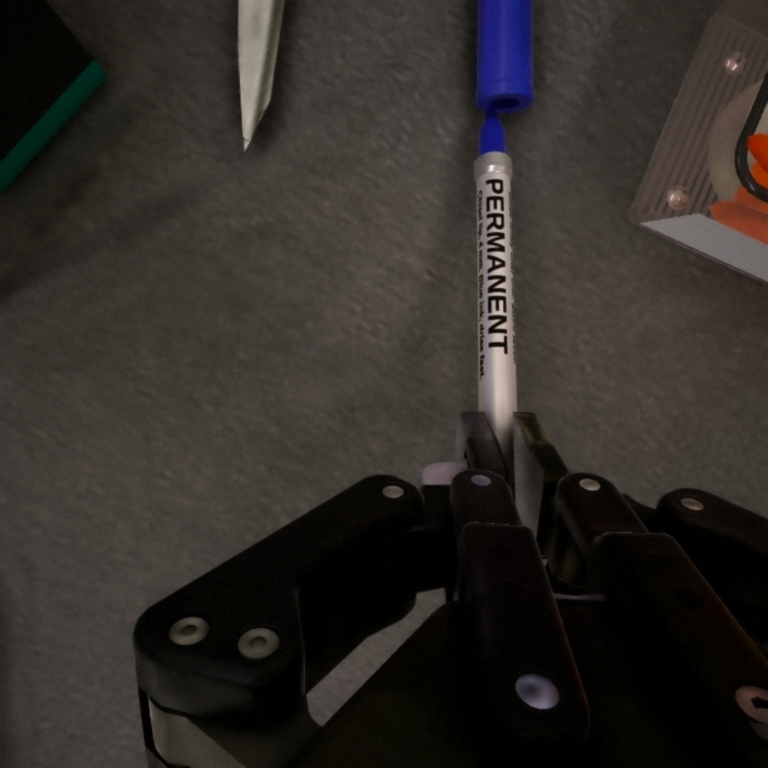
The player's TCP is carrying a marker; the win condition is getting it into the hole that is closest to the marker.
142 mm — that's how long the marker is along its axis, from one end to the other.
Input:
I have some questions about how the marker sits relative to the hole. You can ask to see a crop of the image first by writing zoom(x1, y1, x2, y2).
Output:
zoom(400, 60, 560, 220)
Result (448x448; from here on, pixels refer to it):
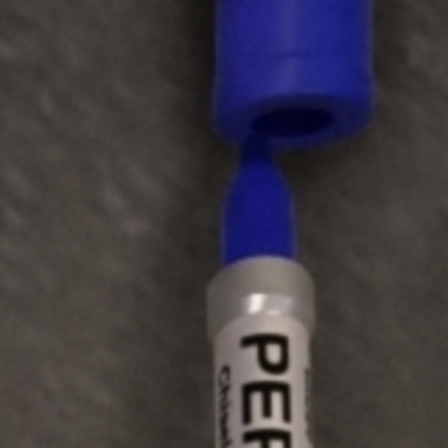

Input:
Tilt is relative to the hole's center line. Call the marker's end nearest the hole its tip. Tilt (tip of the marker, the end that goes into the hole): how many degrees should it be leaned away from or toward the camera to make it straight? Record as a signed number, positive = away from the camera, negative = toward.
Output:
-24°

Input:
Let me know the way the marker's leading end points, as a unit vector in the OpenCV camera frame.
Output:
[0.04, -0.95, 0.32]

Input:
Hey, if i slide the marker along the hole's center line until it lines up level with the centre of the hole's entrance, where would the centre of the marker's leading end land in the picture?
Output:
(256, 113)

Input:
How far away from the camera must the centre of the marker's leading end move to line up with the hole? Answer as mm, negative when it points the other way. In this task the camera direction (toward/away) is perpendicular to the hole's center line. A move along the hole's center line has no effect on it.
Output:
4.0

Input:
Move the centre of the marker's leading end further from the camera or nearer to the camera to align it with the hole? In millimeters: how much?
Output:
4.0 mm further

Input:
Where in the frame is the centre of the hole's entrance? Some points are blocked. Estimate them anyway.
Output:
(292, 123)

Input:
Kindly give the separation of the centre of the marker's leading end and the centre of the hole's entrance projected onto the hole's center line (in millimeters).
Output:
2.1

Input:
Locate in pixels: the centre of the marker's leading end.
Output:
(256, 132)

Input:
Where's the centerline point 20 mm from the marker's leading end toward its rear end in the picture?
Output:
(258, 271)

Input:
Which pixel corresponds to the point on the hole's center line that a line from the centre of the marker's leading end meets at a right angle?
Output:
(292, 141)
